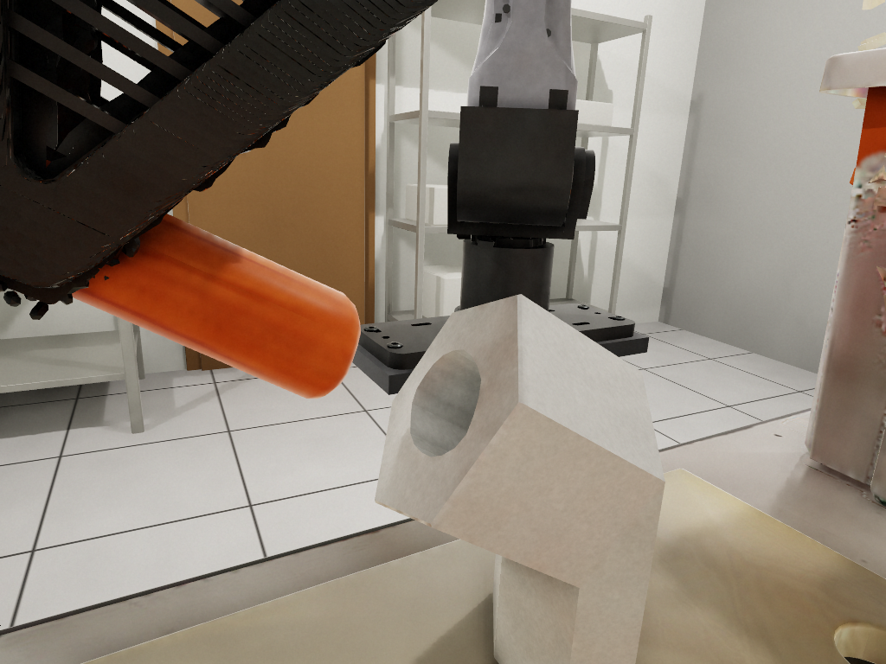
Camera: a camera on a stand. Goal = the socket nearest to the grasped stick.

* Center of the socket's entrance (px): (443, 401)
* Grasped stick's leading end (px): (341, 352)
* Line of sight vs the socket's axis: 65 deg
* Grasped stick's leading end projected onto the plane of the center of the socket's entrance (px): (442, 404)
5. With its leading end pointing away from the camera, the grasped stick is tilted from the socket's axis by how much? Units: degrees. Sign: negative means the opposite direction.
4
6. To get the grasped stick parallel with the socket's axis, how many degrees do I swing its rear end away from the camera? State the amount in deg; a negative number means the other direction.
4
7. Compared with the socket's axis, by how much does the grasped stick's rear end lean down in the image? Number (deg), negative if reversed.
3
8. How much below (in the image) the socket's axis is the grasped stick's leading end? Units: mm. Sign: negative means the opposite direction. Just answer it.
0.6
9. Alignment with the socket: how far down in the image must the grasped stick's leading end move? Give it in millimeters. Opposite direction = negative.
-0.6
